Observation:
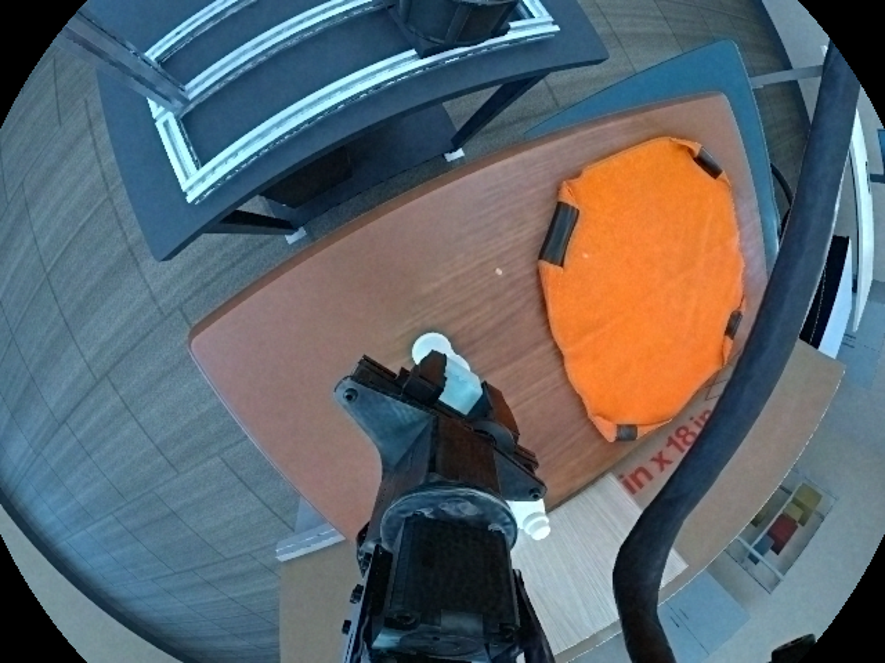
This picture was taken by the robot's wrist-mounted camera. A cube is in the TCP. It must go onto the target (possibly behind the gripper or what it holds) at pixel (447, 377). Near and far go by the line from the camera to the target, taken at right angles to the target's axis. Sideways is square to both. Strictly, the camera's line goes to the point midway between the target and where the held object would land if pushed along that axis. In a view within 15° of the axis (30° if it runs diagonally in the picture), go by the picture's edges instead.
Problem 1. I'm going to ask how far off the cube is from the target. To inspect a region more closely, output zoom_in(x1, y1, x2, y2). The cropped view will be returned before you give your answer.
zoom_in(380, 290, 520, 430)
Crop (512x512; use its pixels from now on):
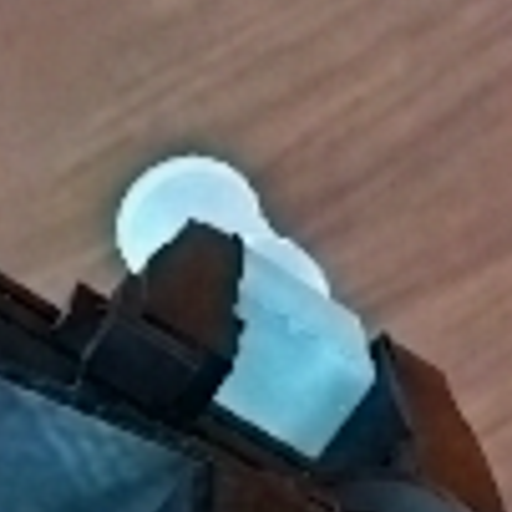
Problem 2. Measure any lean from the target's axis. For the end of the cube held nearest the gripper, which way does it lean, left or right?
left
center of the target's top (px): (245,320)
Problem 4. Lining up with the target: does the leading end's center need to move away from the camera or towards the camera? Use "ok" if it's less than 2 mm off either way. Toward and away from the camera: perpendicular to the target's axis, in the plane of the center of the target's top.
ok
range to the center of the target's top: 20.1 cm
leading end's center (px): (254,337)
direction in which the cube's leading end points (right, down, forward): [-0.01, -0.22, 0.98]
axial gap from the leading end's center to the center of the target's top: 6 mm
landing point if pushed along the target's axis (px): (244,322)
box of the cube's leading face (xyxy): [145, 233, 363, 435]
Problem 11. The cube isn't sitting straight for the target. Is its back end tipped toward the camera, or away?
Toward
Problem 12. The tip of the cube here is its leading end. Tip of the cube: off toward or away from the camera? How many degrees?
Away, 8°
